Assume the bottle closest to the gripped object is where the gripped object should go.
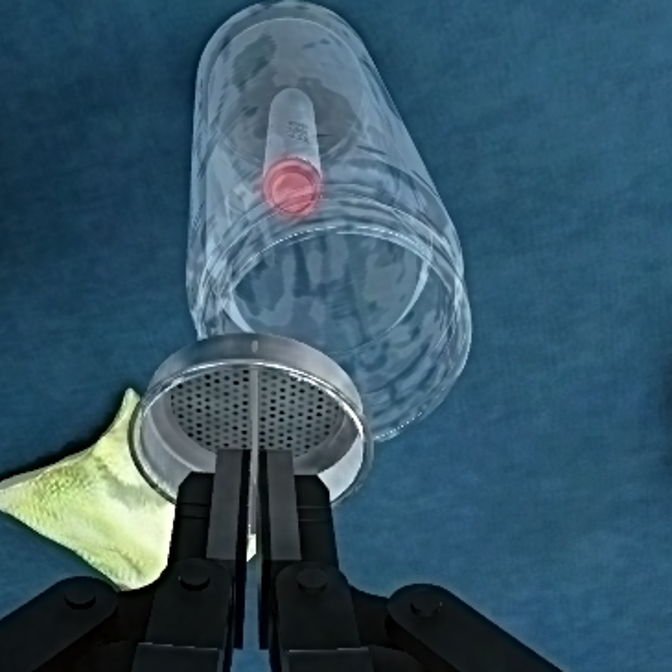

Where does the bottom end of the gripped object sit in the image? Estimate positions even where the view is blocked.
(254, 405)
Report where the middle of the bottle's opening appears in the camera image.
(338, 345)
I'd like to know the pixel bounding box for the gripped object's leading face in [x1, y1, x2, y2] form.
[153, 328, 356, 473]
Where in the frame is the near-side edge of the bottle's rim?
(326, 235)
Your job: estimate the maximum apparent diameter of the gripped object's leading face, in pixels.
203
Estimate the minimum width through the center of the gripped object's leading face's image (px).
143
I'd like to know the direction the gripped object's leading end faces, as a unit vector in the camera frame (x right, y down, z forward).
[0.06, -0.53, 0.85]
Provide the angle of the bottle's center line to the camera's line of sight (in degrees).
33
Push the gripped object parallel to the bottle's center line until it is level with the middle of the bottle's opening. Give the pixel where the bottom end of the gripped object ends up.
(253, 389)
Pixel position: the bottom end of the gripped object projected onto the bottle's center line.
(341, 360)
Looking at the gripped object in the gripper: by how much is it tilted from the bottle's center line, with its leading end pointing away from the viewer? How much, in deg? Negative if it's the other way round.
-9
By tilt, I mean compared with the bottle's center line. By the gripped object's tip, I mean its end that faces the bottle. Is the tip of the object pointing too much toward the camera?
Yes
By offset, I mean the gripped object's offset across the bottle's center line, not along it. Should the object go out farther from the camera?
No
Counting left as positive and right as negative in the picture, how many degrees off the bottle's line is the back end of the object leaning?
7°
